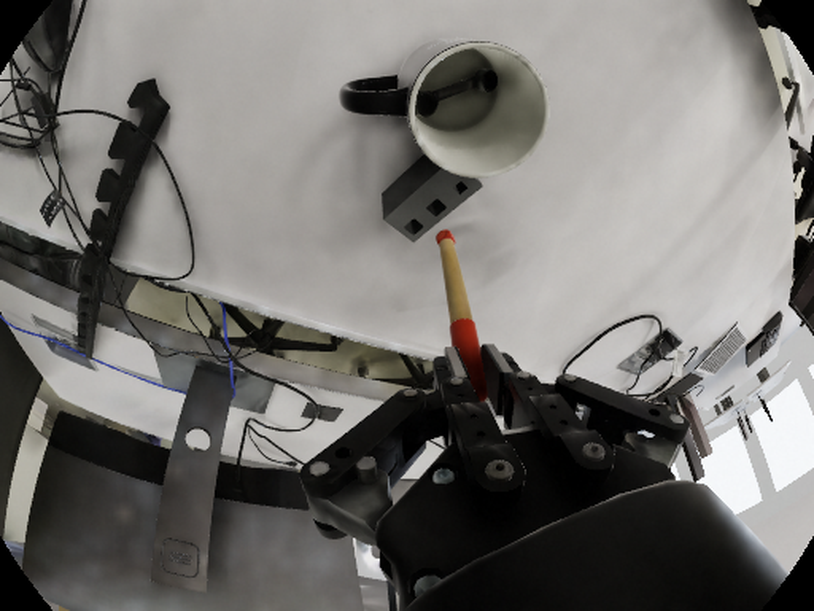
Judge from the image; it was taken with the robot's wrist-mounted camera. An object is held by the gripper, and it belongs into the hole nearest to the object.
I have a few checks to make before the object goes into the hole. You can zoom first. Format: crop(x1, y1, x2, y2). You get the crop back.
crop(340, 180, 500, 340)
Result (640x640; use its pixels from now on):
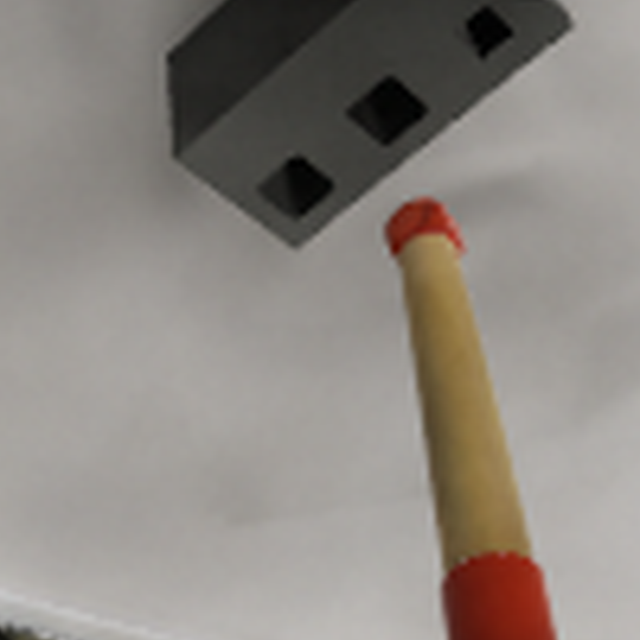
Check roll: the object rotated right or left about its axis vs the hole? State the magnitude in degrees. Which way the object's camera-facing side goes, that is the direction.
Hard to tell from this view: probably between 14° left and 16° right. A closer look or another angle would help.
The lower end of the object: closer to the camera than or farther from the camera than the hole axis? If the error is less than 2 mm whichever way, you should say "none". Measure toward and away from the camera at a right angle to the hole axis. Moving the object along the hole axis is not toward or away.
farther
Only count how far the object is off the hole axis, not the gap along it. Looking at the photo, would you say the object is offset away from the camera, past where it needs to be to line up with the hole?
Yes
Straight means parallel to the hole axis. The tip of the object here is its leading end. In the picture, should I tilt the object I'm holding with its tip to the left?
Yes
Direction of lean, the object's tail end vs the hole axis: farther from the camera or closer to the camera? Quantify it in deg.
farther, 1°
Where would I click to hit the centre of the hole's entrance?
[387, 111]
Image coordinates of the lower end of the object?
[420, 217]
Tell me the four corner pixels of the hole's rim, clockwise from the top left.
[343, 112], [390, 73], [431, 110], [385, 148]
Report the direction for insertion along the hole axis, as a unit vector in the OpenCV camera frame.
[-0.09, -0.74, 0.67]
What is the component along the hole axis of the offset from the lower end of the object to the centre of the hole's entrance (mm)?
27.8 mm
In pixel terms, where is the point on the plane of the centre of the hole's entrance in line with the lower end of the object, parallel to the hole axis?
[396, 141]
